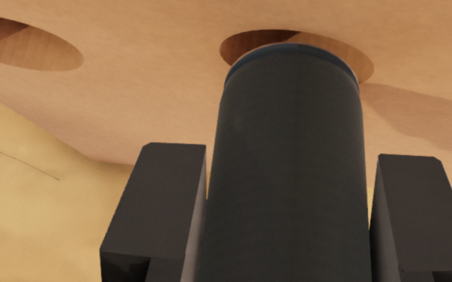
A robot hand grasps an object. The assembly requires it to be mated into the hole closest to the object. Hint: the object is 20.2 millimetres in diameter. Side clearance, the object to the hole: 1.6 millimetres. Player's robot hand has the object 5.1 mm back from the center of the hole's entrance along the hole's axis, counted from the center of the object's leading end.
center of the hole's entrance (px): (296, 62)
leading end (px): (291, 89)
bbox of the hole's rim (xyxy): [219, 29, 374, 89]
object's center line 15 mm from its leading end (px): (288, 174)
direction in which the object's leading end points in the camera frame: [0.03, -0.70, 0.72]
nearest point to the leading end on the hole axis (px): (291, 93)
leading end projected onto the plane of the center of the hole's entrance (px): (296, 57)
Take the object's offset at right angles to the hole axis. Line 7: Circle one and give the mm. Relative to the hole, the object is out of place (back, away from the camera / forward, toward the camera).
Forward, toward the camera, 2 mm
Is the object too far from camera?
No
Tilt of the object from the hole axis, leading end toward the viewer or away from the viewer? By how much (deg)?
24 degrees away
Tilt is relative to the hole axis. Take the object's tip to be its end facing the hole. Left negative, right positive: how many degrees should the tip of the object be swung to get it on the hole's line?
4°
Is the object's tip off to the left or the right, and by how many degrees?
The left, 4°
